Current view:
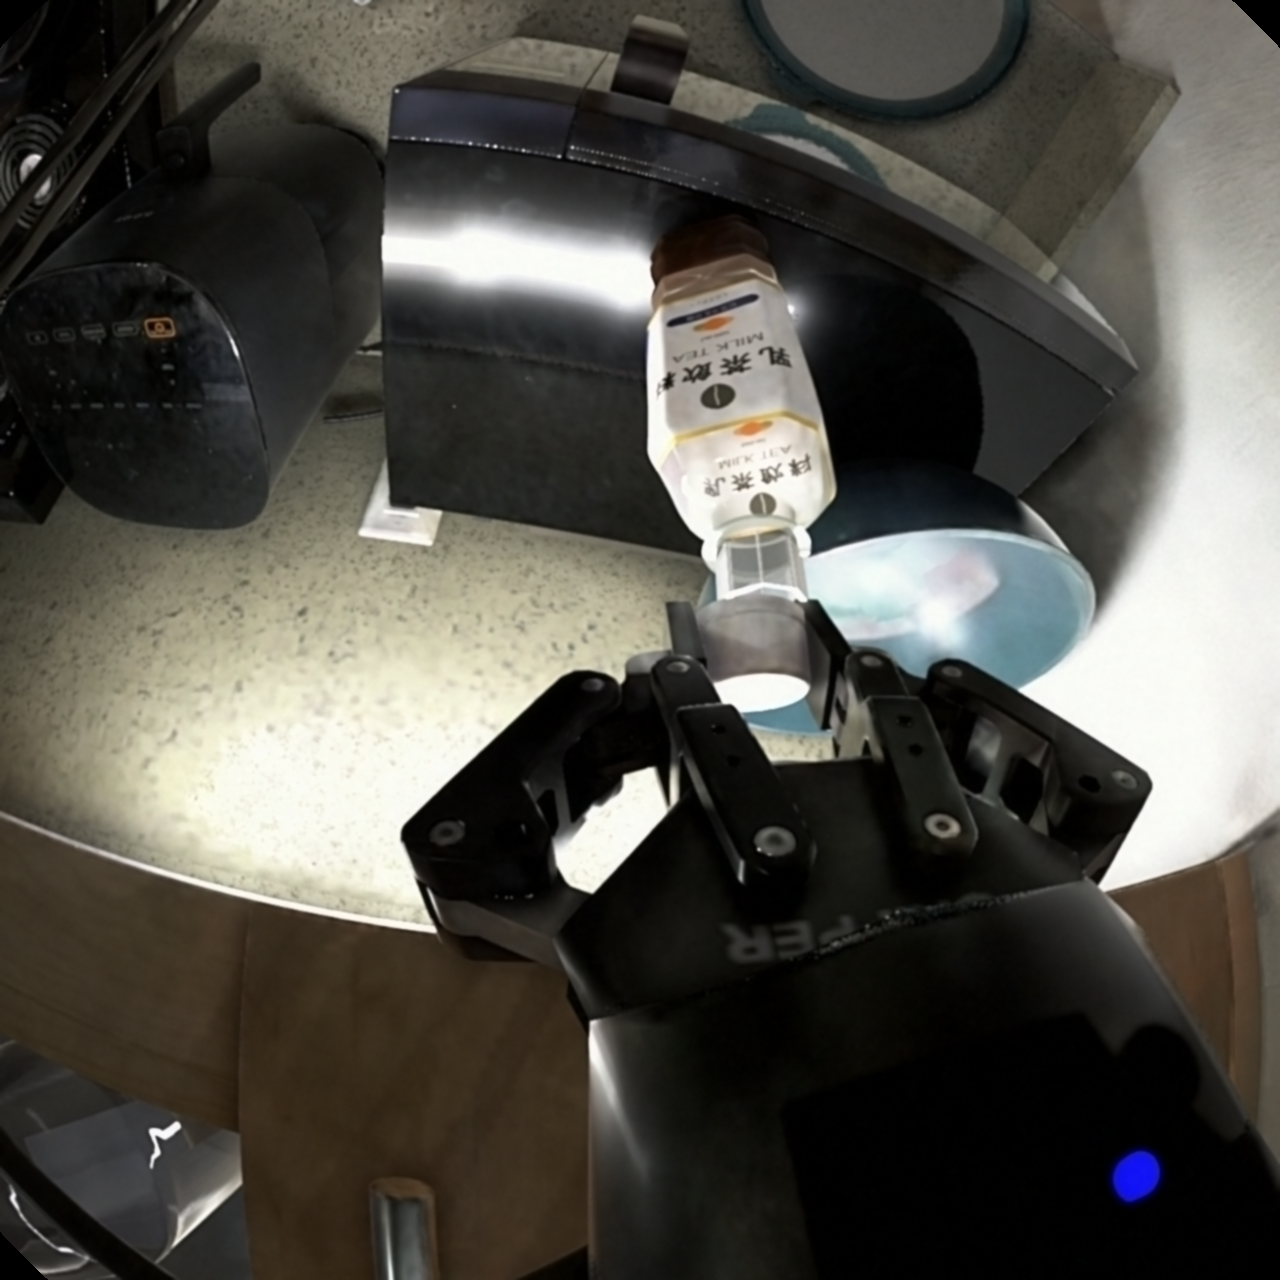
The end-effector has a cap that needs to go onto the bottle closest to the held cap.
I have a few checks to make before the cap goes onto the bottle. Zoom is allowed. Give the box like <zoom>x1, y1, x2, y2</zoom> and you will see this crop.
<zoom>610, 480, 860, 730</zoom>
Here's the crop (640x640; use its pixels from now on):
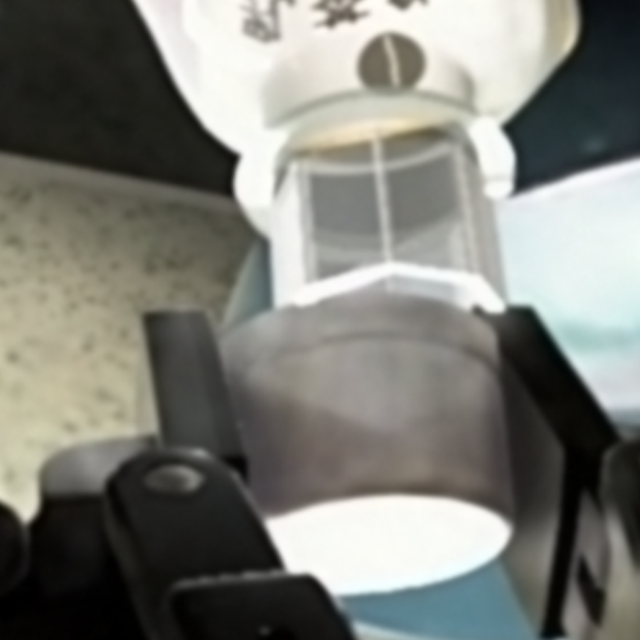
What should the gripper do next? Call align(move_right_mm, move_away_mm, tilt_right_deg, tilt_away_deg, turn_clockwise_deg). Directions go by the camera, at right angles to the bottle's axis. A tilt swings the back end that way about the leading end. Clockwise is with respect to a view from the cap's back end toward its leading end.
align(5.0, 5.4, -1, -7, 0)
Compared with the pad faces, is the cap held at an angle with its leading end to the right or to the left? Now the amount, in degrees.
1 degree right
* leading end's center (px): (351, 355)
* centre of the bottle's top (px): (394, 330)
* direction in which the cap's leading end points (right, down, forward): [-0.02, -0.92, 0.38]
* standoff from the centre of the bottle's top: 6.1 mm
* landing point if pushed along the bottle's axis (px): (347, 308)
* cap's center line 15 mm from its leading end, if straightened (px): (360, 480)
